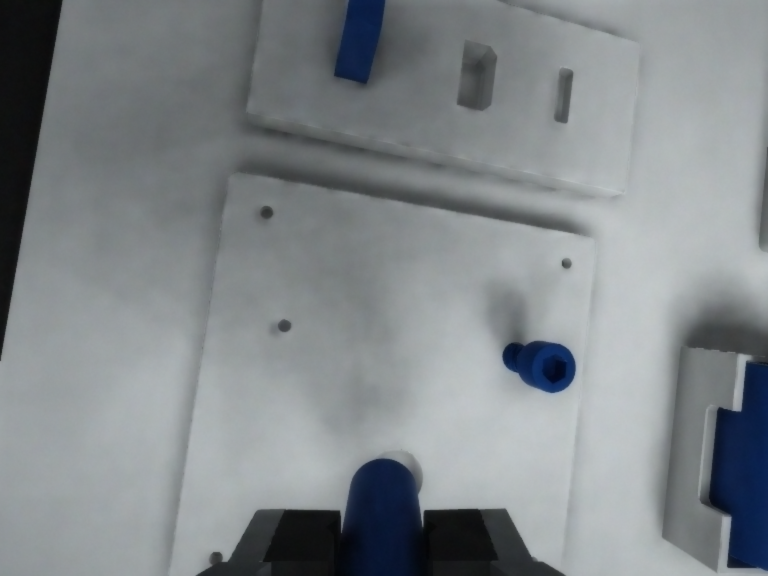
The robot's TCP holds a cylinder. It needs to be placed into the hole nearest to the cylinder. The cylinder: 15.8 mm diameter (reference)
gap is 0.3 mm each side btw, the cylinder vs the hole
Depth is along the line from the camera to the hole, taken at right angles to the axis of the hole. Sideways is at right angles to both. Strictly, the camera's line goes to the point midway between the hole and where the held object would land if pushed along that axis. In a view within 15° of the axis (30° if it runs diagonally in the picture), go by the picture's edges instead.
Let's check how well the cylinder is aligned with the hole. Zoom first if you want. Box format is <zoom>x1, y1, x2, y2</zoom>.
<zoom>230, 296, 510, 576</zoom>
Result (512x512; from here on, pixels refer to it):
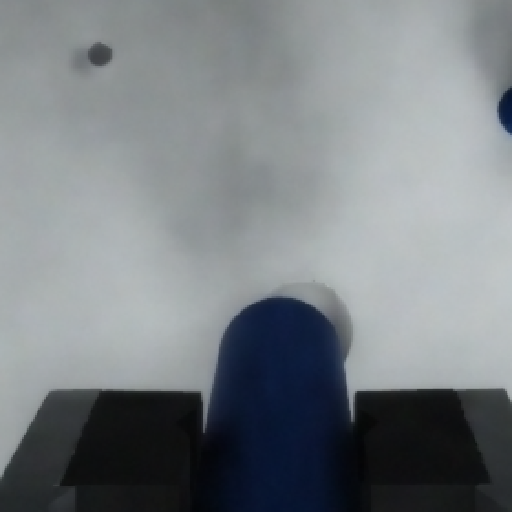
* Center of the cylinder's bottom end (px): (280, 356)
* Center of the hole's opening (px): (299, 335)
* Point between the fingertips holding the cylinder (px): (278, 451)
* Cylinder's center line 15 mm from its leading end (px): (279, 420)
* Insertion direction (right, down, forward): [-0.21, 0.02, 0.98]
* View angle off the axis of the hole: 25.7°
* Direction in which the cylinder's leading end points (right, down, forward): [0.01, -0.01, 1.00]
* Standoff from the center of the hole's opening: 19 mm
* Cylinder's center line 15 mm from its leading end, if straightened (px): (309, 414)
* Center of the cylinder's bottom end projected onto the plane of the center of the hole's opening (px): (254, 304)
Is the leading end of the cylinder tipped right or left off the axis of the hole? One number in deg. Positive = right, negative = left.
12.0
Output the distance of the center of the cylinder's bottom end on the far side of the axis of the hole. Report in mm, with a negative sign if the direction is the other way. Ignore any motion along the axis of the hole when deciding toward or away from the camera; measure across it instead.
-8
